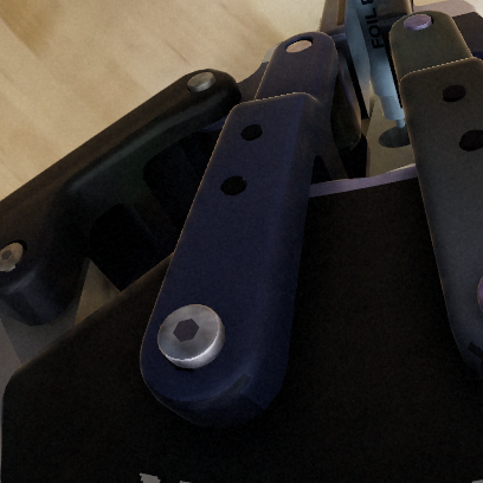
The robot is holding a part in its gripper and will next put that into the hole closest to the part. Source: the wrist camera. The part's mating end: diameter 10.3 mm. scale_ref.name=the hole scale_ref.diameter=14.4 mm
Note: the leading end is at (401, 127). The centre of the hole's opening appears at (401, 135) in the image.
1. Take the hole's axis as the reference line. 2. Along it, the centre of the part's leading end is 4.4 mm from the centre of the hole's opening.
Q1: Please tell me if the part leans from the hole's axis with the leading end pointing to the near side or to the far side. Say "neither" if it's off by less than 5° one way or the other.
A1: far side
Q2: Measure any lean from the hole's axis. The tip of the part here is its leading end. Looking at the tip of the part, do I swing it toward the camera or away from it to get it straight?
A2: Toward
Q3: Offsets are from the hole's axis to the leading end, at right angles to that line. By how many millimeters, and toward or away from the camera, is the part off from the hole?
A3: 3.6 mm toward the camera.
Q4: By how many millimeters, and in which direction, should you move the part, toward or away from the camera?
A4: 3.6 mm away from the camera
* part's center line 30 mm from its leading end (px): (378, 37)
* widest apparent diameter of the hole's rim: 48 px
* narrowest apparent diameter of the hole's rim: 21 px
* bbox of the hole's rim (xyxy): [378, 123, 424, 147]
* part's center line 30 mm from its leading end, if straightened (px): (375, 31)
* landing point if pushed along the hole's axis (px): (404, 140)
